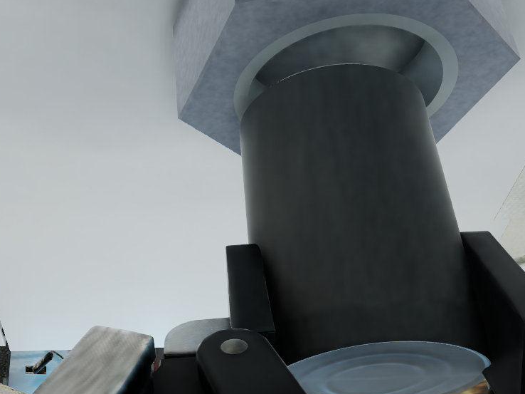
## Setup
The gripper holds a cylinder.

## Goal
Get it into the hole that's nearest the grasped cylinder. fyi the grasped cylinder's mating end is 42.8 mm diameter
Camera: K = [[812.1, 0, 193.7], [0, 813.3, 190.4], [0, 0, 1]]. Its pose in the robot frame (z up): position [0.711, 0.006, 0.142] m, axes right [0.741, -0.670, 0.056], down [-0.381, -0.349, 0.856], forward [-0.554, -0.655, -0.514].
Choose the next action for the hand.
Shift the cylinder 4.2 mm to the right and 4.6 mm nearer to the camera. Then push it straight in.
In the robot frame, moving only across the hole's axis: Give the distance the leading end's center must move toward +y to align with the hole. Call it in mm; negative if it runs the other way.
2.1
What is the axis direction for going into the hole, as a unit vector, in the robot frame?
[0.00, 0.00, -1.00]
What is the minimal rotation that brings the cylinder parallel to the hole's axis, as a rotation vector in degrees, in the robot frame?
[0, 0, 0]
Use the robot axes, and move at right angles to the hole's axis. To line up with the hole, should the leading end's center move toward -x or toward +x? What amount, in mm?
+x, 5.9 mm
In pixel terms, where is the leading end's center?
(330,120)
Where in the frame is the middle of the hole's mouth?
(344,91)
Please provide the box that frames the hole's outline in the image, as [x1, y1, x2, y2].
[248, 24, 443, 146]
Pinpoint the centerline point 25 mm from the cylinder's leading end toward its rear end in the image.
(346,214)
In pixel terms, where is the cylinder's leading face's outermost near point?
(319,63)
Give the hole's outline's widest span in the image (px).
198 px
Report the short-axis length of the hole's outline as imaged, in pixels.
116 px
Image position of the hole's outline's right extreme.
(443,71)
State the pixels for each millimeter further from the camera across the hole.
2.6
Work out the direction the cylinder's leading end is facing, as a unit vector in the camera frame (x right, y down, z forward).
[-0.05, -0.85, 0.52]
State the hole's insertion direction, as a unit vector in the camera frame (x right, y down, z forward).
[-0.06, -0.86, 0.51]
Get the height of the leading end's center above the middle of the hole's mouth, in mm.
4.0 mm
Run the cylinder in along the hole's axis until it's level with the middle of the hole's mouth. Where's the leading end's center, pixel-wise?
(328,106)
